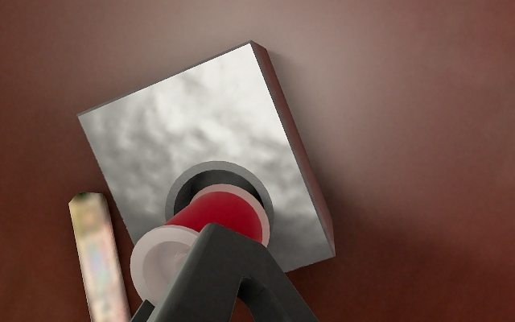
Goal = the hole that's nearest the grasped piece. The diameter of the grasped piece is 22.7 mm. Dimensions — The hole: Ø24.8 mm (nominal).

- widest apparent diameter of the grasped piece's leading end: 89 px
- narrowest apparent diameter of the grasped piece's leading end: 75 px
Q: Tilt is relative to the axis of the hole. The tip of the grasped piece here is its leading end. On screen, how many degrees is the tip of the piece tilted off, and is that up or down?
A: 7°, up
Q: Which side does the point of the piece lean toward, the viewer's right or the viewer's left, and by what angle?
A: The viewer's right, 11°
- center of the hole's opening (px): (218, 215)
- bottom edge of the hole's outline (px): (219, 259)
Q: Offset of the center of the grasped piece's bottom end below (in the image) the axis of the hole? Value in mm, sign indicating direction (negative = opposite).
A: 1.0
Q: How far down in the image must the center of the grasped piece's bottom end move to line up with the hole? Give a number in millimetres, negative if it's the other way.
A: -1.0
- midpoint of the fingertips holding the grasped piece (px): (205, 268)
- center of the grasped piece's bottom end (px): (228, 225)
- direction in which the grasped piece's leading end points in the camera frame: [0.32, -0.28, 0.91]
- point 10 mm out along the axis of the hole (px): (210, 226)
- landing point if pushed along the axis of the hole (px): (231, 219)
